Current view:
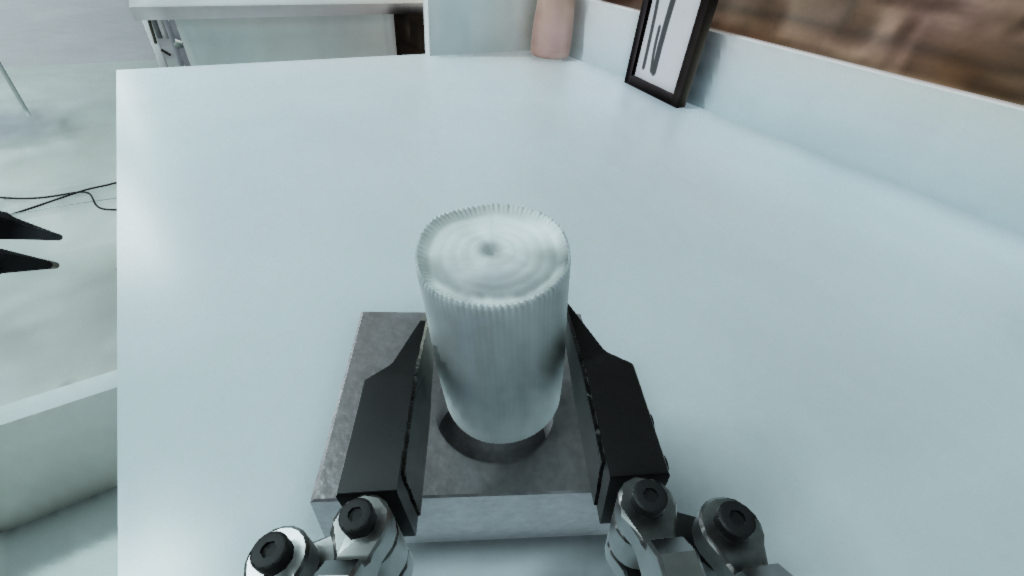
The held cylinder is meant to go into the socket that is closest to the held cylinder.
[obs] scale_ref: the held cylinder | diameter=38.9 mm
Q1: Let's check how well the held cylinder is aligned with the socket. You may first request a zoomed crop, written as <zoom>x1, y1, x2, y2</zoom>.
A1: <zoom>200, 156, 620, 576</zoom>
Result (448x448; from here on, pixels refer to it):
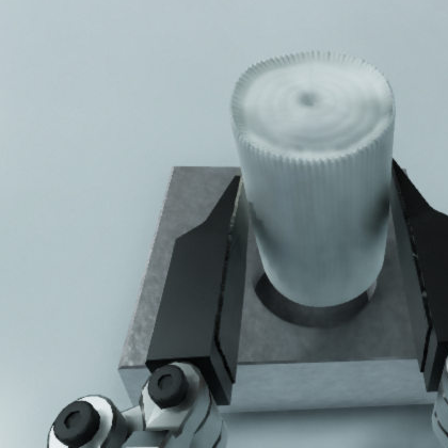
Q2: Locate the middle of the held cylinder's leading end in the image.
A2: (323,251)
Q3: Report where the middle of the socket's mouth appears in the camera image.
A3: (314,267)
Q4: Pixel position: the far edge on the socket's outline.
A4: (319,218)
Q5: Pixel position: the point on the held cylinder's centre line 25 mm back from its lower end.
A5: (319,202)
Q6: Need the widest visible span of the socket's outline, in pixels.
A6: 127
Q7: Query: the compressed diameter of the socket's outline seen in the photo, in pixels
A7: 108
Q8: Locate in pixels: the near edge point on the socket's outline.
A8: (307,327)
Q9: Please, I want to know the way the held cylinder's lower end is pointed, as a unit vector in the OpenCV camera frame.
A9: [0.03, 0.69, 0.72]
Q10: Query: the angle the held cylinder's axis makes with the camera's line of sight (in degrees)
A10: 31.2
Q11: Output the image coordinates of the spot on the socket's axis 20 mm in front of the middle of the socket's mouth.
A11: (318,226)
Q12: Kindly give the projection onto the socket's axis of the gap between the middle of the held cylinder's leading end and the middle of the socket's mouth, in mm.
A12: 8.0
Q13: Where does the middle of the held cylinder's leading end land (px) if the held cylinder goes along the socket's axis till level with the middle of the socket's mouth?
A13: (321,266)
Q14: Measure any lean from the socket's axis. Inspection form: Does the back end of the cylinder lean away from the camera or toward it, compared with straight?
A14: The back end leans 7.2° toward the camera.
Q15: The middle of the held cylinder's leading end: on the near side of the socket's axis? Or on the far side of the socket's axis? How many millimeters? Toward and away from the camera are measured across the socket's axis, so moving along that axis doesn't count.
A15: 0.5 mm to the far side
